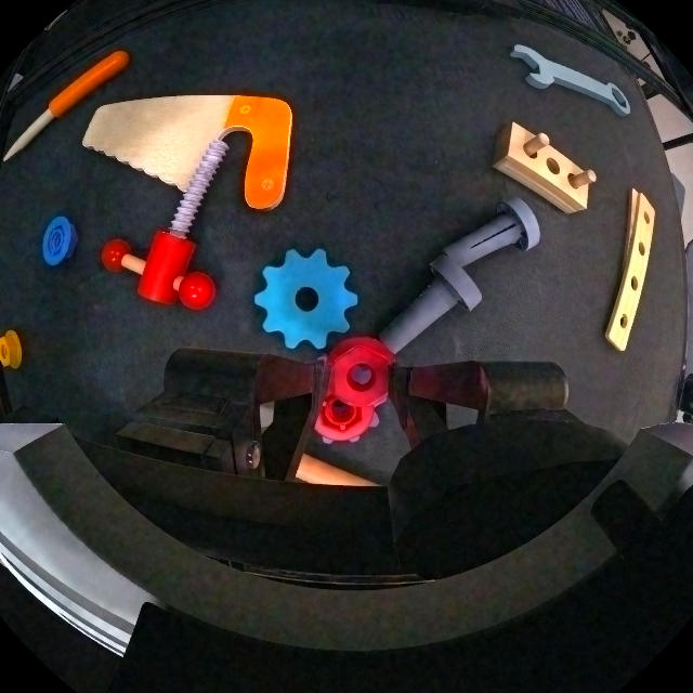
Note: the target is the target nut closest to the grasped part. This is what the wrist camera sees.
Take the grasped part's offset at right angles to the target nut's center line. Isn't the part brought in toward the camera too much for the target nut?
Yes
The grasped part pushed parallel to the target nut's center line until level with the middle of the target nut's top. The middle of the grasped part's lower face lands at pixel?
(359, 369)
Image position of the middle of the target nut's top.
(341, 411)
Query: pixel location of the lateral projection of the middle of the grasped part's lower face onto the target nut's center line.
(341, 414)
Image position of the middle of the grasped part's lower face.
(360, 372)
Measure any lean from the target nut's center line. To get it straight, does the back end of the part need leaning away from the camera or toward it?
Away from the camera
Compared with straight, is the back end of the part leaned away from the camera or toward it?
Toward the camera
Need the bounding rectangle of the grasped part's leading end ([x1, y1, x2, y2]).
[324, 336, 396, 406]
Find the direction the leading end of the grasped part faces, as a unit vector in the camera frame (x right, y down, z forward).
[0.04, -0.10, 0.99]
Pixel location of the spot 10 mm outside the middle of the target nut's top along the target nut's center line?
(342, 418)
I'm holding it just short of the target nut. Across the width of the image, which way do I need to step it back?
To the left.
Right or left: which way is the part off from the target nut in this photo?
It's off to the right.
